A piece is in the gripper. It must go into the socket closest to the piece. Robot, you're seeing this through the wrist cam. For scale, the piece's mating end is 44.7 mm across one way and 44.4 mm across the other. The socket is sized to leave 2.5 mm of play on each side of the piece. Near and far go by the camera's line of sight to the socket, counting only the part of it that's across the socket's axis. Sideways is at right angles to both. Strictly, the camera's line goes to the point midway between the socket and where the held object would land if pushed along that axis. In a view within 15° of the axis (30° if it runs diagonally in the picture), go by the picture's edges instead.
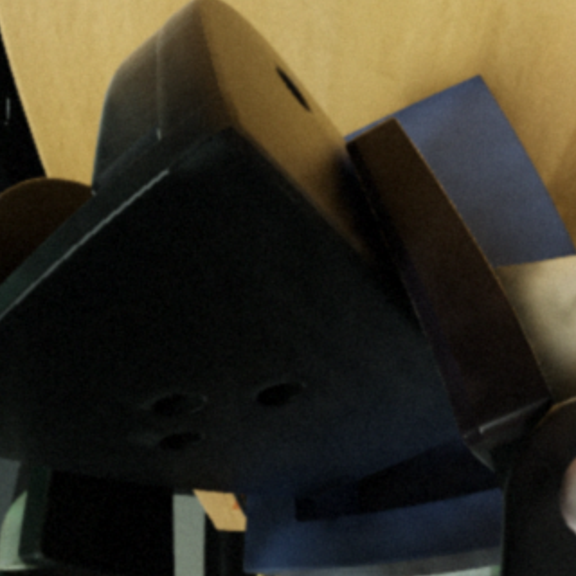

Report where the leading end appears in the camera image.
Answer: (366, 368)

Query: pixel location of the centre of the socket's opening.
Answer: (393, 396)

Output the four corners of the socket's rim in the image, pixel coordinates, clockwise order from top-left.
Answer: (297, 335), (478, 270), (526, 480), (295, 522)

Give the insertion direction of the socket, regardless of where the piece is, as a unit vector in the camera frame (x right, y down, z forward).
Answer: [0.56, 0.51, 0.65]

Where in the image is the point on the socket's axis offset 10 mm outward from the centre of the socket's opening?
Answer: (373, 378)

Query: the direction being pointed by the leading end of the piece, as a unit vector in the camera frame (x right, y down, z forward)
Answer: [0.53, 0.38, 0.76]

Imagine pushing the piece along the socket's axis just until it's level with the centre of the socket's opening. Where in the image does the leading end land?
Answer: (377, 379)

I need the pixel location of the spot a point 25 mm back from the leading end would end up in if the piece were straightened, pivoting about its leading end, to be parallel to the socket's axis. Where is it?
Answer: (304, 311)

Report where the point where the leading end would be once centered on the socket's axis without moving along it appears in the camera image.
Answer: (382, 386)

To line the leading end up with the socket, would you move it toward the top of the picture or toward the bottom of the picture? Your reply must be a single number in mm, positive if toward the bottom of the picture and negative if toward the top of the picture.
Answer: +0.5

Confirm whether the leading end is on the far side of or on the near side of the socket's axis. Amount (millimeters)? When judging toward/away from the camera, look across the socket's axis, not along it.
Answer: 6.2 mm to the far side

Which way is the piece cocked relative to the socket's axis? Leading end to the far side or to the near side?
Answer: Far side

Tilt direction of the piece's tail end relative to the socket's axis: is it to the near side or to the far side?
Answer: Near side

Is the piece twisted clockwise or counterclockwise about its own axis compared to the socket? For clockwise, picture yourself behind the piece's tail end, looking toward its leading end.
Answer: Counterclockwise

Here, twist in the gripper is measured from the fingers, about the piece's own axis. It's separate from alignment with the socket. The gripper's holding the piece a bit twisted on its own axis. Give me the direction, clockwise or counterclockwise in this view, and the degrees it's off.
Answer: Counterclockwise, 3°

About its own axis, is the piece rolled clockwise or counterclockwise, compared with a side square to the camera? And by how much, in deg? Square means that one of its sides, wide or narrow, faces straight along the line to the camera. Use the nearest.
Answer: 33° clockwise

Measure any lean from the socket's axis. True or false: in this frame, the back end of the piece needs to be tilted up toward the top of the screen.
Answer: True

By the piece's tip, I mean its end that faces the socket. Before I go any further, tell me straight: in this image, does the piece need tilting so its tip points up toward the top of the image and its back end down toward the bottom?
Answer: No
